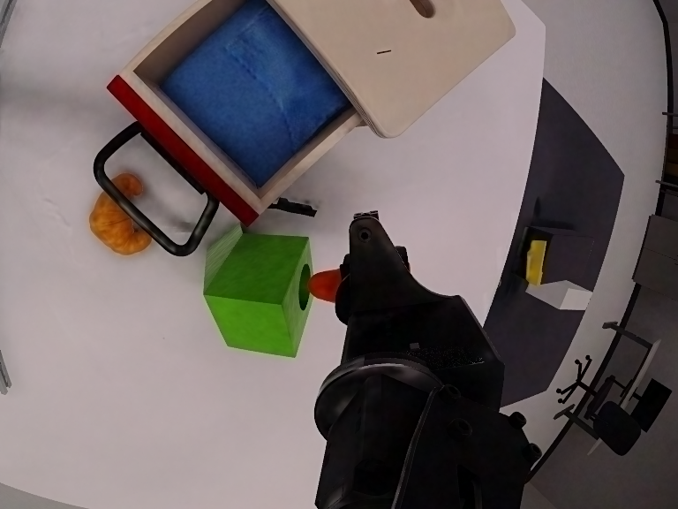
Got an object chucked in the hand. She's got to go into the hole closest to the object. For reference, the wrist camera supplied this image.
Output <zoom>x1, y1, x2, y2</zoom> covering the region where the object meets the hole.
<zoom>220, 210, 350, 340</zoom>
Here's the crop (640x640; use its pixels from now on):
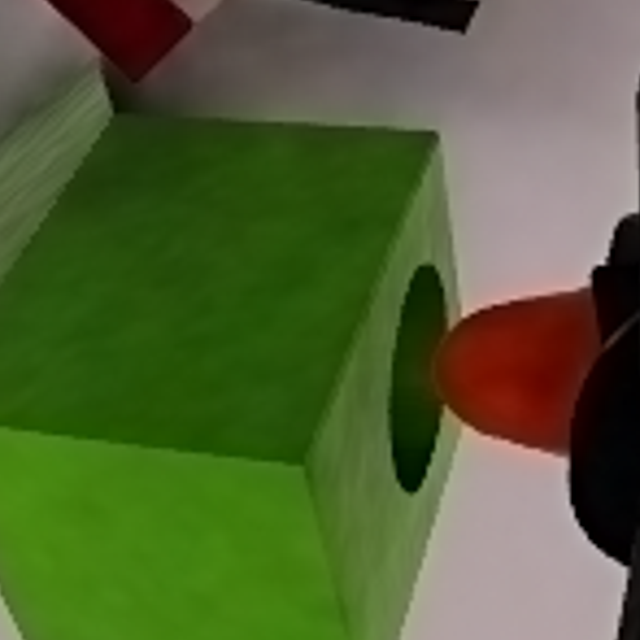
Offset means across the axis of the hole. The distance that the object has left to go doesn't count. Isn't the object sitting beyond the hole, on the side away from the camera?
No
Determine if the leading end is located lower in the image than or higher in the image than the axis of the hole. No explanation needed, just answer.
Higher
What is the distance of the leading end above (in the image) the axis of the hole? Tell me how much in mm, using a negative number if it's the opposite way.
2
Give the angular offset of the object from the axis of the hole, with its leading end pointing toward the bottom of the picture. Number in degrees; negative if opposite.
1
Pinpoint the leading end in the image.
(433,365)
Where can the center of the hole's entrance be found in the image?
(419,379)
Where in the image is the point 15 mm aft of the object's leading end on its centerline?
(557,374)
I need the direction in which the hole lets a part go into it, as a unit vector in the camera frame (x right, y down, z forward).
[-0.99, -0.07, 0.15]
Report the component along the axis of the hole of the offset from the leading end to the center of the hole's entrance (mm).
7 mm
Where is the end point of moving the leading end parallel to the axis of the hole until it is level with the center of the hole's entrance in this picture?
(375,360)
